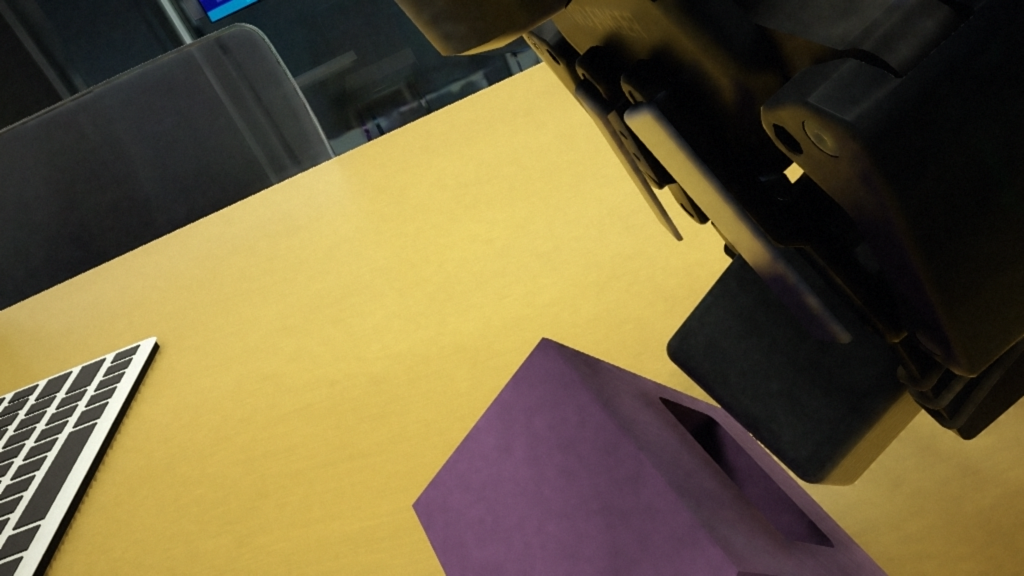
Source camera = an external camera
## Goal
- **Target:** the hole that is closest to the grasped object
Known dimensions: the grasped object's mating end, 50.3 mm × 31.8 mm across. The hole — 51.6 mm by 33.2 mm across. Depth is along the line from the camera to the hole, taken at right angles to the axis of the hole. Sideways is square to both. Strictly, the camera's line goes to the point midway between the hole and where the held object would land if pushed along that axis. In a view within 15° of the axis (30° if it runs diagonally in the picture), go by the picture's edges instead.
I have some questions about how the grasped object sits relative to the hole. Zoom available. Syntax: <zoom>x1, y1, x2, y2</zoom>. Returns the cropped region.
<zoom>440, 106, 910, 576</zoom>
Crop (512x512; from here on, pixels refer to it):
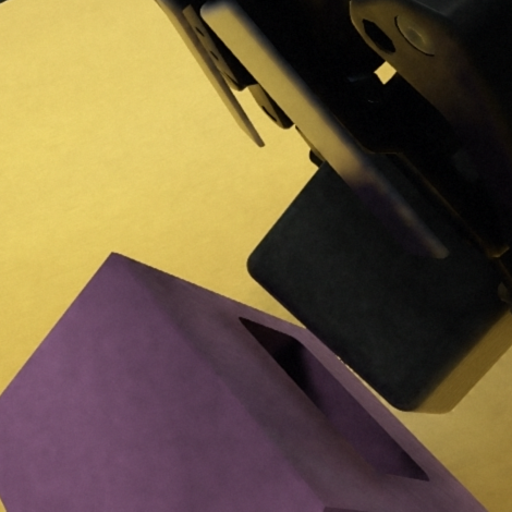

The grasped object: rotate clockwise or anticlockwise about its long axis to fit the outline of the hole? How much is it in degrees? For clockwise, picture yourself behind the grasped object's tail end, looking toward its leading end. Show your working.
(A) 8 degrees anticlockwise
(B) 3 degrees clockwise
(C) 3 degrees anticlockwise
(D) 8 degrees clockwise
Across its leading end, its midline runs from (265, 277) to (418, 418)
Matched to the hole, that would run from (272, 279) to (413, 417)
So it's rolled about 8° anticlockwise
So: D

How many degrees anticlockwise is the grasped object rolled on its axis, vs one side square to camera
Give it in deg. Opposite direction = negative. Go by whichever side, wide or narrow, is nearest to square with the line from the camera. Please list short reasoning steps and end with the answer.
Across its leading end, its midline runs from (265, 277) to (418, 418)
Square to the camera, that would run from (255, 276) to (424, 414)
So it's rolled about 19° clockwise
So: -19

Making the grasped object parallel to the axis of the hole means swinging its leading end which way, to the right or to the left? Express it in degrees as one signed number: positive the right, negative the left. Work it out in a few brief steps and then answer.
Leading end at (336, 342)
30 mm back along its center line: (422, 241)
If it were straight, that would be at (424, 243)
The difference has a component of 2.5 px to the left
At about 4.76 px/mm, that's 2.5 / 4.76 = 0.5 mm
Its tail end leans asin(0.5 / 30) = 1° that way, so its leading end points to the right
So: -1

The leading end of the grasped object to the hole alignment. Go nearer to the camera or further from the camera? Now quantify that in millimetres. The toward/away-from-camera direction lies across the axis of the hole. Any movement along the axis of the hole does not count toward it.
further, 12.9 mm

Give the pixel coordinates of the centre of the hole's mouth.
(330, 395)

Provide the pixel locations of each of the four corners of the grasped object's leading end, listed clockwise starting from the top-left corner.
(238, 268), (290, 285), (438, 419), (396, 417)

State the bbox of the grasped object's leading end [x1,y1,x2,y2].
[238, 268, 438, 419]

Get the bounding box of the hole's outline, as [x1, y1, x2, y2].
[232, 313, 435, 483]

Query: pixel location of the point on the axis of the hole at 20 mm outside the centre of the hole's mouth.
(385, 335)

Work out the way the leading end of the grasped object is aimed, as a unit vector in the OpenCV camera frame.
[-0.57, 0.79, 0.23]

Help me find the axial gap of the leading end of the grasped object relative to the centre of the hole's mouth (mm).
13.3 mm

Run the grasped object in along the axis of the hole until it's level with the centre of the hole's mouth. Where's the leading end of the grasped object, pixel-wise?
(299, 384)

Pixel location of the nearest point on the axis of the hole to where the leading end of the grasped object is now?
(366, 355)
